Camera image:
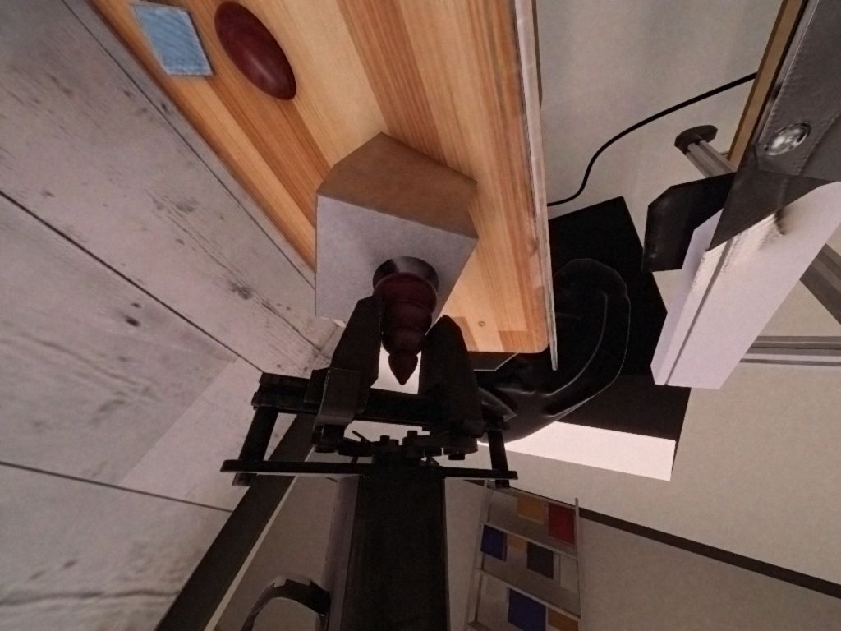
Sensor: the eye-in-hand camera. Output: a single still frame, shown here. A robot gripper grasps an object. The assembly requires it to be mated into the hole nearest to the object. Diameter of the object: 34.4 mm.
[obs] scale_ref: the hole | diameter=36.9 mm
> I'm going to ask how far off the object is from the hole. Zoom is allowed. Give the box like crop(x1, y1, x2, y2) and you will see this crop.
crop(250, 210, 490, 450)
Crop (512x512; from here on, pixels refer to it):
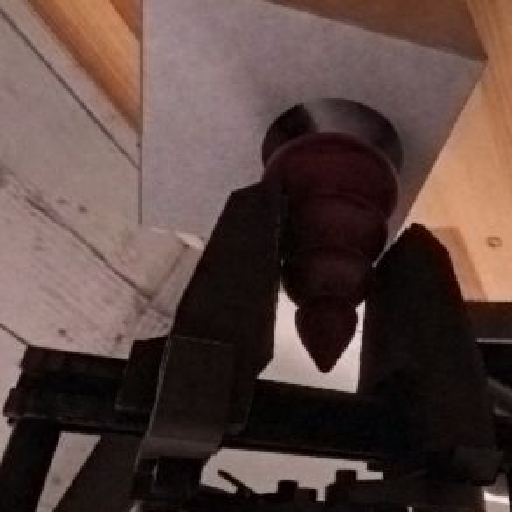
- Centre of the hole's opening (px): [332, 159]
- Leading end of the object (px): [330, 170]
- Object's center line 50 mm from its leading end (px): [325, 360]
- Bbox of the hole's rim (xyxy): [261, 98, 403, 209]
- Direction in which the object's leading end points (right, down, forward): [-0.01, -0.82, 0.57]
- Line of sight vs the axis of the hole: 39 deg
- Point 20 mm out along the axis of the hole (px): [332, 213]
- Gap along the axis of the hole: 4.6 mm
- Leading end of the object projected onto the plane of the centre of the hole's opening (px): [331, 158]
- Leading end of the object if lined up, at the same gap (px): [332, 170]
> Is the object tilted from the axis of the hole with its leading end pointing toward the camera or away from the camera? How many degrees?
Toward, 9 deg
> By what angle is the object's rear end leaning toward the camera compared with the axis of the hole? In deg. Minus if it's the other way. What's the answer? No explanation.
-9
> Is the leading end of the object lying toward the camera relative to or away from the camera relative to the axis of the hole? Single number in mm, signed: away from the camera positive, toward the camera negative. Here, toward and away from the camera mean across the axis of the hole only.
-0.2
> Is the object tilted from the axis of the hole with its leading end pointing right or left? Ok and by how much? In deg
Right, 1 deg
